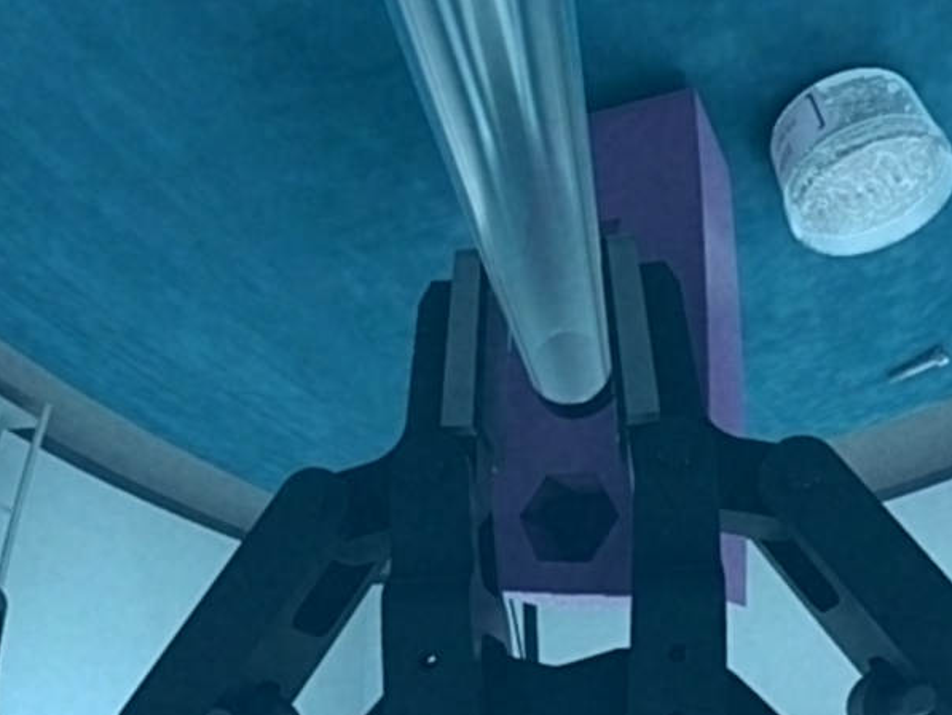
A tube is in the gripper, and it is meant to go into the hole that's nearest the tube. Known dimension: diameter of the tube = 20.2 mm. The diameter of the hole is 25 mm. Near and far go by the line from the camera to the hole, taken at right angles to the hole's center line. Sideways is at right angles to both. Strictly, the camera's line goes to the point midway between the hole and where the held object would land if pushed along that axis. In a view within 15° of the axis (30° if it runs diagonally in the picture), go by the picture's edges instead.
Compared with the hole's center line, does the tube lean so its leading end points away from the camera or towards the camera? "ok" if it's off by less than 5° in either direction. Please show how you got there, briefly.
Leading end at (569, 365)
50 mm back along its center line: (547, 275)
If it were straight, that would be at (466, 261)
The difference has a component of 55.8 px towards the camera
At about 3.88 px/mm, that's 55.8 / 3.88 = 14.4 mm
Its back end leans asin(14.4 / 50) = 17° that way, so its leading end points away from the camera
=> Away

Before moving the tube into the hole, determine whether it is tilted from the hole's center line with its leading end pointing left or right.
Left

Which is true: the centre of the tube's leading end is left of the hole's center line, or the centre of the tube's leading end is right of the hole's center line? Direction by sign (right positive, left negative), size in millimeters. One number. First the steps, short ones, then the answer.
Leading end at (569, 365), hole at (579, 372)
Gap along the axis ≈ 5.6 mm
Pushed straight in, it lands at (578, 374)
Its miss has a component of 2.2 px left
Scale that way ≈ 3.98 px/mm
Offset = 2.2 / 3.98 = 0.6 mm
=> -0.6

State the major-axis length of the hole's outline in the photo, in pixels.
100 px

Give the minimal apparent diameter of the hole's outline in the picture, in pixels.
82 px

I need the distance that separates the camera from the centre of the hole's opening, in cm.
18.2 cm
